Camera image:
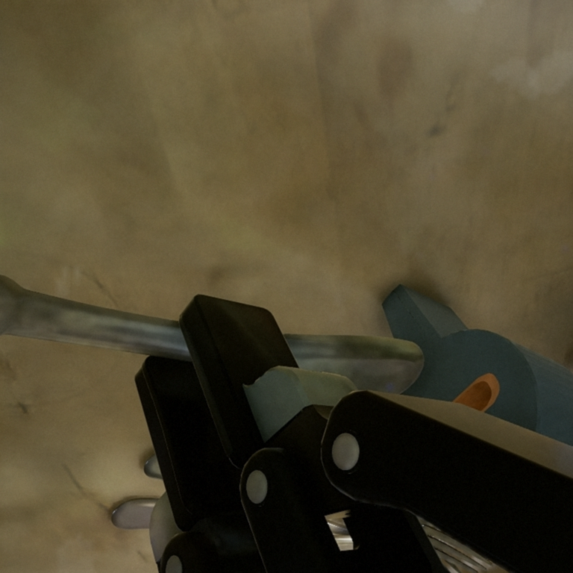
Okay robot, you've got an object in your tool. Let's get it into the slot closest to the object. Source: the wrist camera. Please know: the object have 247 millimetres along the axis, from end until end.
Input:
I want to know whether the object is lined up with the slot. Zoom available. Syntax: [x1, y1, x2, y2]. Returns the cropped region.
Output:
[260, 270, 550, 560]
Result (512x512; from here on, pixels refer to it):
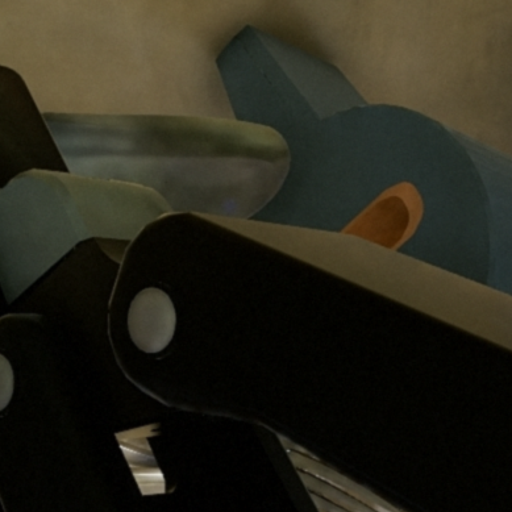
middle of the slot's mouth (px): (345, 260)
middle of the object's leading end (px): (267, 192)
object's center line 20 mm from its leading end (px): (188, 179)
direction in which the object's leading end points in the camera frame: [0.75, 0.20, 0.63]
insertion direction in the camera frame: [0.80, 0.34, 0.49]
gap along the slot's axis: 12.2 mm
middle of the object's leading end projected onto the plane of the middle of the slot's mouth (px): (316, 210)
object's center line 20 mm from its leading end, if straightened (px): (180, 159)
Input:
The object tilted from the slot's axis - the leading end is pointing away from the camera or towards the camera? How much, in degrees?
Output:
9 degrees away
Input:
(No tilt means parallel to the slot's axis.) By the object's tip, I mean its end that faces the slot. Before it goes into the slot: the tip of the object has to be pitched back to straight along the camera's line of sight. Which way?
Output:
Toward the lens
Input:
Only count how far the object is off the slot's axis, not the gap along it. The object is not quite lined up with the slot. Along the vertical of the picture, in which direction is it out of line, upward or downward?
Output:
Upward
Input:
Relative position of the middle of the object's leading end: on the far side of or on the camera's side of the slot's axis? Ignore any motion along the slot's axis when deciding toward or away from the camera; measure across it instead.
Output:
far side
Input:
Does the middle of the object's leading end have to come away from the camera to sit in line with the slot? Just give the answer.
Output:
no
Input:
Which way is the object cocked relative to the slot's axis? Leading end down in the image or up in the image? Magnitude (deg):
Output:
7 degrees up
